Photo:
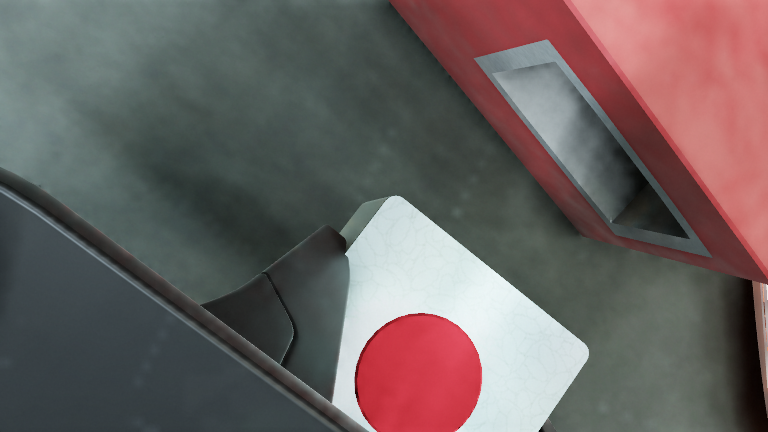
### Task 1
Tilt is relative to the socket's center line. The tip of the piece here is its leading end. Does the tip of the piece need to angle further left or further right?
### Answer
Further right

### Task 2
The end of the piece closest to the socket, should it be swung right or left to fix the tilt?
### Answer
It should be swung right.

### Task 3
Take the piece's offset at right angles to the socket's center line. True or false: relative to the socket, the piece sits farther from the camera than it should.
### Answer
False

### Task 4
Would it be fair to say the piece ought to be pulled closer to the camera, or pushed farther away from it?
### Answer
pushed
